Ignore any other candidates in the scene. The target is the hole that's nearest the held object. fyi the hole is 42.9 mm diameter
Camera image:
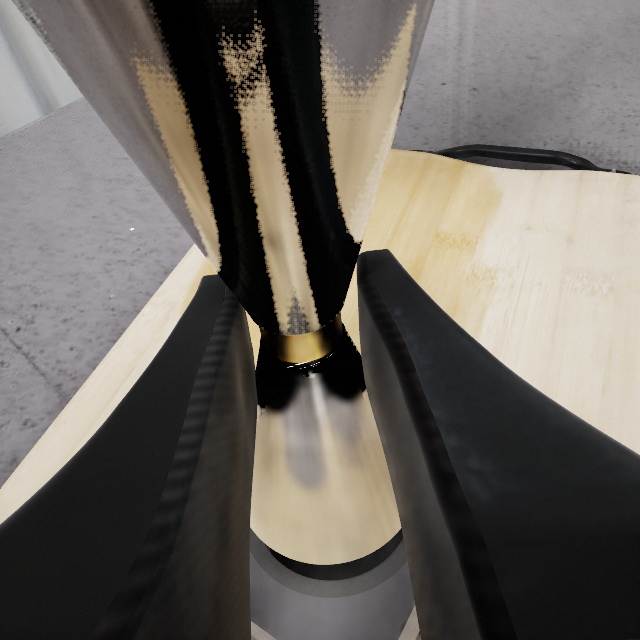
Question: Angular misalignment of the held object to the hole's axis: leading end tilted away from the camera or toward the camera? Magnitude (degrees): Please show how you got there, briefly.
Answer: If it were straight, the held object would be seen about 28° from end-on
It's seen about 29° from end-on
Its top leans 29 - 28 = 1° away from the camera, so its leading end points toward the camera
Final answer: 1° toward
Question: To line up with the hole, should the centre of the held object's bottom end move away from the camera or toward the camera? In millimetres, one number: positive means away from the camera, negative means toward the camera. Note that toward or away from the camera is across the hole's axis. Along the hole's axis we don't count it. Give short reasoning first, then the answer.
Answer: Leading end at (327,473), hole at (332,497)
Gap along the axis ≈ 25.7 mm
Pushed straight in, it lands at (338,518)
Its miss has a component of 22.1 px toward the camera
Scale that way ≈ 3.59 px/mm
Offset = 22.1 / 3.59 = 6.2 mm
Final answer: +6.2
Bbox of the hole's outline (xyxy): [254, 428, 412, 580]
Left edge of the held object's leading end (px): (238,494)
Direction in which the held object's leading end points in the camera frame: [0.10, 0.69, 0.72]
